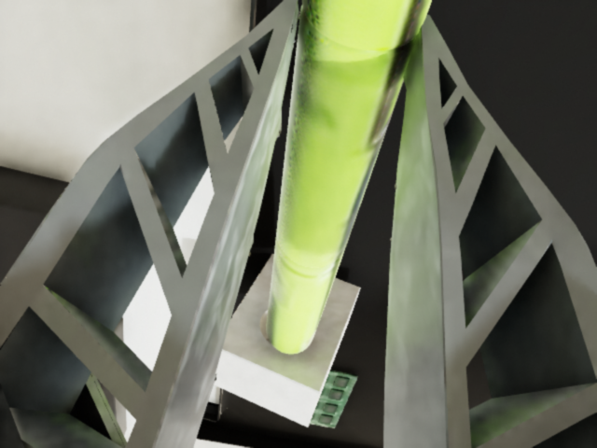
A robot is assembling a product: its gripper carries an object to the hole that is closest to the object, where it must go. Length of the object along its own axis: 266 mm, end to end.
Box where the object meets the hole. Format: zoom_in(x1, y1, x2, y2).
zoom_in(140, 170, 410, 440)
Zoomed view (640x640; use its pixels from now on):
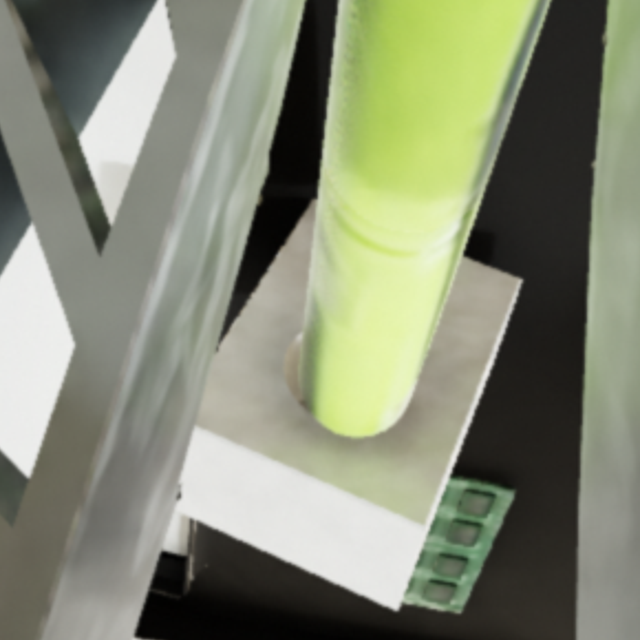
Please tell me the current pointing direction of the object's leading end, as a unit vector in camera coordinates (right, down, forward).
[-0.10, 0.55, 0.83]
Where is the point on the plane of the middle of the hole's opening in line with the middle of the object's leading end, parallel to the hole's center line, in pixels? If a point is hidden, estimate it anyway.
(351, 405)
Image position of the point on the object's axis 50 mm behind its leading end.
(389, 243)
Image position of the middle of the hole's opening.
(345, 371)
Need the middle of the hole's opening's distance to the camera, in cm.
20.1 cm
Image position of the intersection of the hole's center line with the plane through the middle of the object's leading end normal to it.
(349, 350)
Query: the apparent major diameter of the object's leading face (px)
111 px
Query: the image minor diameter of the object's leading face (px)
106 px
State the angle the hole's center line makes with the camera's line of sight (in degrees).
37 degrees
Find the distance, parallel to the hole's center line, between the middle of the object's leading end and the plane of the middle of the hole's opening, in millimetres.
6.0 mm
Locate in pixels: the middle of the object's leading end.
(356, 384)
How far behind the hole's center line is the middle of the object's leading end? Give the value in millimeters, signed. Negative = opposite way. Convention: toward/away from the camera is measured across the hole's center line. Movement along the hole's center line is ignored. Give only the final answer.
-6.5
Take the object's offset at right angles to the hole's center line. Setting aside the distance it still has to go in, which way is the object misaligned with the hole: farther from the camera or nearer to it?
Nearer
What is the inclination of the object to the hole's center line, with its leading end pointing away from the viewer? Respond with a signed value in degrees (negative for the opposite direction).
+15
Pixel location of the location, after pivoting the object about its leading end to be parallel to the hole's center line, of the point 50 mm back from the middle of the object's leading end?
(406, 166)
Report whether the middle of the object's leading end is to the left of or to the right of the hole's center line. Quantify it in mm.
right, 2.3 mm
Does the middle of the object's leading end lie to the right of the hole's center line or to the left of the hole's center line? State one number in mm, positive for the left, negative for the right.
-2.3
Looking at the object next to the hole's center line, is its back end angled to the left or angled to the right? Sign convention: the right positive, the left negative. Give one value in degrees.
0
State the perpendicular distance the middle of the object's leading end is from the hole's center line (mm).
6.9 mm
